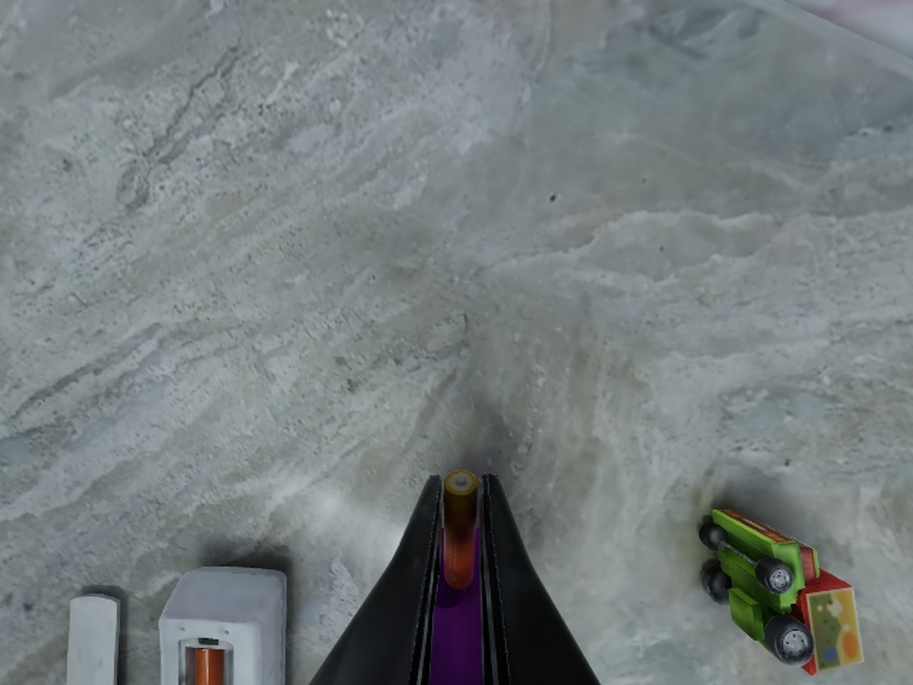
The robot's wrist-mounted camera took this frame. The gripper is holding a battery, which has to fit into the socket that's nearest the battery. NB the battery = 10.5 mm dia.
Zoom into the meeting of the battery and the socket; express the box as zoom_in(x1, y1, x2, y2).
zoom_in(370, 470, 540, 640)
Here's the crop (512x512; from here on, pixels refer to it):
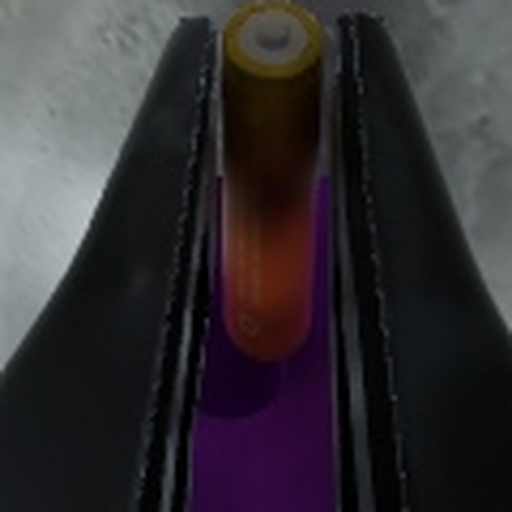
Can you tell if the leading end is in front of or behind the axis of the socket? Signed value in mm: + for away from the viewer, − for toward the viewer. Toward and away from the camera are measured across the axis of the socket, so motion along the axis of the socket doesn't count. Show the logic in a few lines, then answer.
Leading end at [267, 316], socket at [231, 356]
Gap along the axis ≈ 2.3 mm
Pushed straight in, it lands at [267, 331]
Its miss has a component of 26.4 px away from the viewer
Scale that way ≈ 8.81 px/mm
Offset = 26.4 / 8.81 = 3.0 mm
Answer: 3.0
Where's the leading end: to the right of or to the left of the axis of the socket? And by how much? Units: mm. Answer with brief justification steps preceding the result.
Leading end at [267, 316], socket at [231, 356]
Gap along the axis ≈ 2.3 mm
Pushed straight in, it lands at [267, 331]
Its miss has a component of 35.2 px to the right
Scale that way ≈ 8.45 px/mm
Offset = 35.2 / 8.45 = 4.2 mm
Answer: 4.2 mm right
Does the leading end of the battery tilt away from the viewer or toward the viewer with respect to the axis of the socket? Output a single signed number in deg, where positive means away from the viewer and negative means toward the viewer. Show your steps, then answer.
Leading end at [267, 316]
30 mm back along its center line: [271, 129]
If it were straight, that would be at [273, 103]
The difference has a component of 24.8 px toward the viewer
At about 7.22 px/mm, that's 24.8 / 7.22 = 3.4 mm
Its rear end leans asin(3.4 / 30) = 7° that way, so its leading end points away from the viewer
Answer: 7
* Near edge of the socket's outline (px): [228, 419]
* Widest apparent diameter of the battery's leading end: 96 px
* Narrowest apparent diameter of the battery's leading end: 87 px
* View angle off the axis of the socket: 36 degrees
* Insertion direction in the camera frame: [-0.02, 0.97, 0.24]
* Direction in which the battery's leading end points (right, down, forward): [-0.01, 0.94, 0.35]
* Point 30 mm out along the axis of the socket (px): [235, 141]
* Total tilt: 7 degrees
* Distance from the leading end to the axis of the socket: 5.1 mm
